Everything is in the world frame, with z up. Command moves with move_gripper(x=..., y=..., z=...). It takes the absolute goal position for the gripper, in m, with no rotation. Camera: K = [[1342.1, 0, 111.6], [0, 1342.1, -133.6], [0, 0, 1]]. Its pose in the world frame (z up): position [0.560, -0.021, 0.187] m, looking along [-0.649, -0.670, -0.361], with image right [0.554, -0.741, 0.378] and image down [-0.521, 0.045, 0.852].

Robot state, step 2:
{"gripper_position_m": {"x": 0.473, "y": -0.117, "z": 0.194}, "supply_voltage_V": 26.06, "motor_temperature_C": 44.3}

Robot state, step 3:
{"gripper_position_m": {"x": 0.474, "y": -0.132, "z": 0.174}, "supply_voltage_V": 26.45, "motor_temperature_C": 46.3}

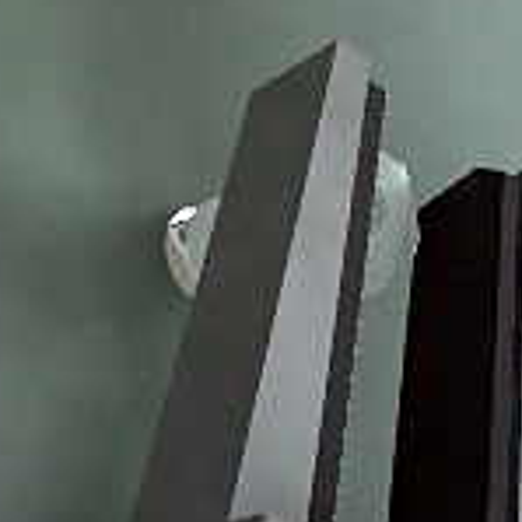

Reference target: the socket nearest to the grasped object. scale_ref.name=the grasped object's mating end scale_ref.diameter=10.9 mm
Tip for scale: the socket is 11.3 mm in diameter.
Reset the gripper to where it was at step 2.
move_gripper(x=0.473, y=-0.117, z=0.194)
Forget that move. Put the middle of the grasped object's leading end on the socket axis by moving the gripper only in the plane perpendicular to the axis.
move_gripper(x=0.474, y=-0.132, z=0.174)
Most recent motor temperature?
46.3 C
